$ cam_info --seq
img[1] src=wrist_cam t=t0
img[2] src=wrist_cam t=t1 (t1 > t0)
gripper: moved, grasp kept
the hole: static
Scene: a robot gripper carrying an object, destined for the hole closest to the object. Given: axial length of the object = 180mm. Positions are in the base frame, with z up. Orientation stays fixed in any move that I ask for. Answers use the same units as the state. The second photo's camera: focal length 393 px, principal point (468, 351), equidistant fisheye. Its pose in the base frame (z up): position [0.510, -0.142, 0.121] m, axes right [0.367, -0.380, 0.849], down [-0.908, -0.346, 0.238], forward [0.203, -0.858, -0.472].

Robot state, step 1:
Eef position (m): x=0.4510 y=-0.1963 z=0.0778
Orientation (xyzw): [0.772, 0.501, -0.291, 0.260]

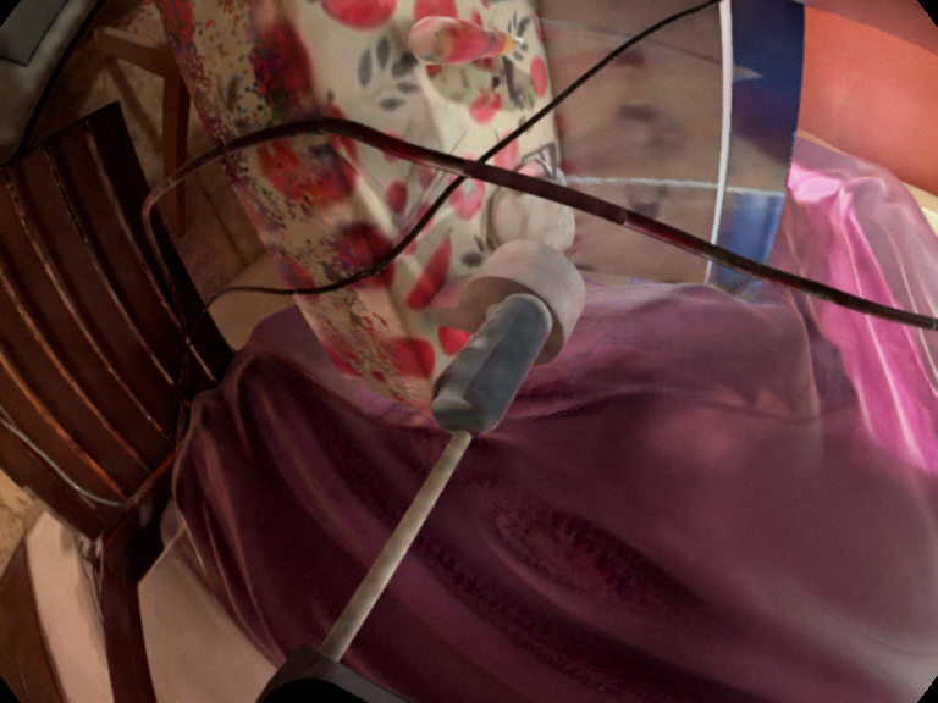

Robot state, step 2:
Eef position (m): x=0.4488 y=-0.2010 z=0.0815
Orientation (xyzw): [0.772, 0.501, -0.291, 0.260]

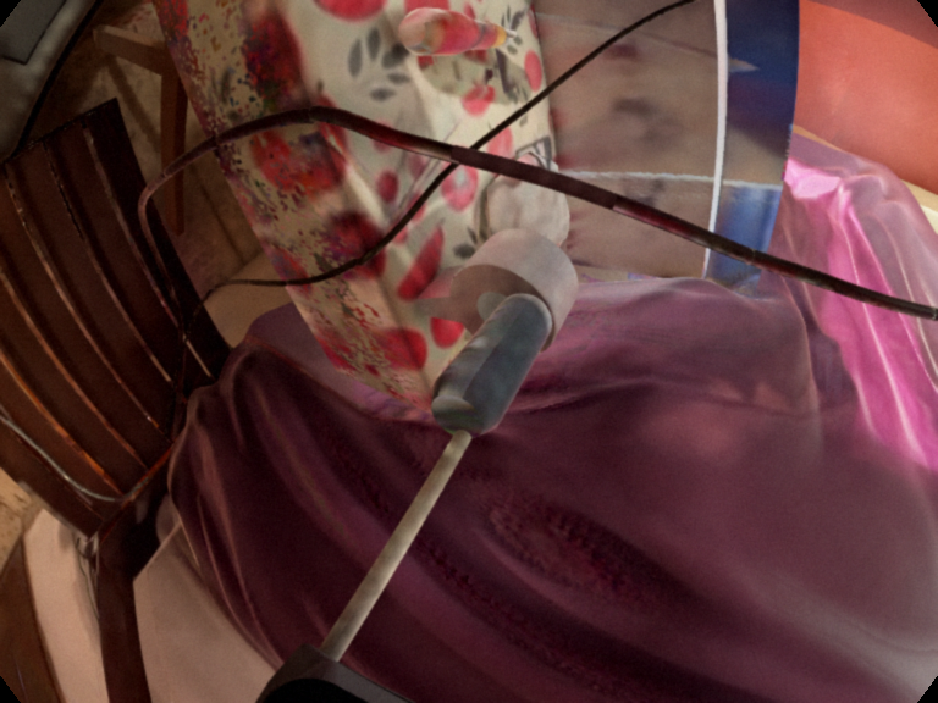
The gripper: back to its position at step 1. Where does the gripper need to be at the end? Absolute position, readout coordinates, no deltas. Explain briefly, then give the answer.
Now at x=0.4488 y=-0.2010 z=0.0815
Move by x=0.0022 y=0.0047 z=-0.0037
x: 0.4488 + 0.0022 = 0.4510
y: -0.2010 + 0.0047 = -0.1963
z: 0.0815 - 0.0037 = 0.0778
Answer: x=0.4510 y=-0.1963 z=0.0778
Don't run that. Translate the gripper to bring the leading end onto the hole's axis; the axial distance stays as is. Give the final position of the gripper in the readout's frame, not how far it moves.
x=0.4452 y=-0.2086 z=0.0648
